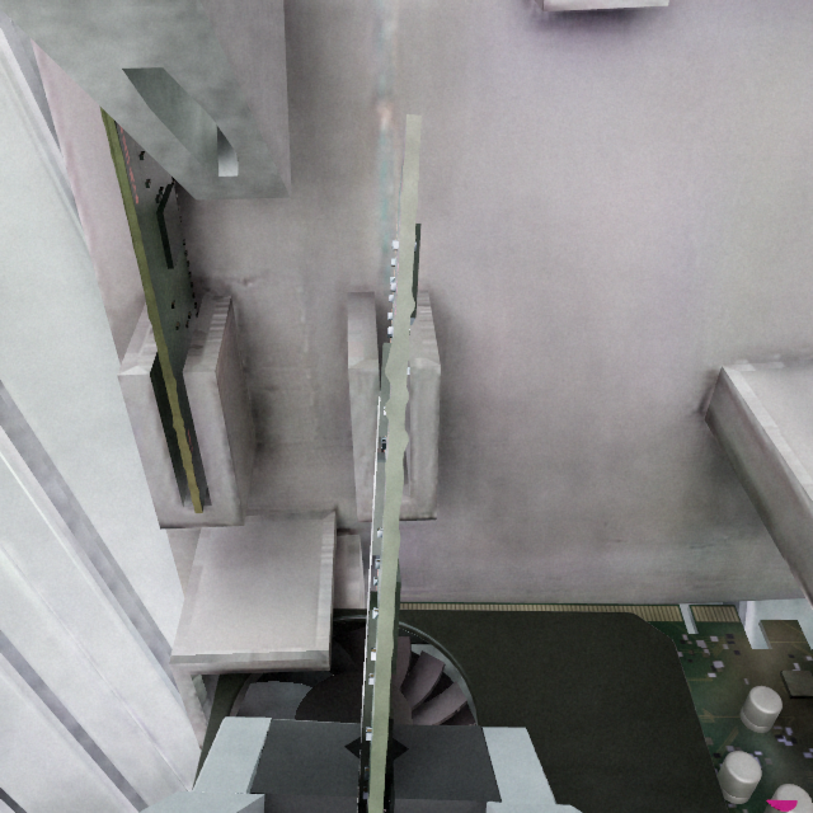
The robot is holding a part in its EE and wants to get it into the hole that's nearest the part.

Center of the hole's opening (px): (198, 133)
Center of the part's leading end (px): (407, 162)
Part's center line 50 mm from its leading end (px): (381, 636)
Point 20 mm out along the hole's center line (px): (208, 350)
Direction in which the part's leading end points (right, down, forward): [0.06, -1.00, -0.03]
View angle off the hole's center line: 74°
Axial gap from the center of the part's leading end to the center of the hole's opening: 1 mm
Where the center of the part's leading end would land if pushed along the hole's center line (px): (407, 154)
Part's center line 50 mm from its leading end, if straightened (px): (424, 634)

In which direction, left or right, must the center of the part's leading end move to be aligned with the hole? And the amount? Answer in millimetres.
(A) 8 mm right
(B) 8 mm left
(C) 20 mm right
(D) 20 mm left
D

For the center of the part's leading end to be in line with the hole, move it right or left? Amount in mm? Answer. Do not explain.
Left, 20 mm

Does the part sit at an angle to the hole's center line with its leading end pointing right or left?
Right

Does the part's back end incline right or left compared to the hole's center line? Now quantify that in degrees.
Left, 5°

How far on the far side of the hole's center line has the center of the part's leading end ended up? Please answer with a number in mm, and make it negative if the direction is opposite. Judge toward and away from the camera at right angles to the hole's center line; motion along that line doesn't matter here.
7

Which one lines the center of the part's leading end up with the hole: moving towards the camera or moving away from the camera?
Towards

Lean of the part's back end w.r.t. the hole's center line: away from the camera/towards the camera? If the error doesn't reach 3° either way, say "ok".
ok
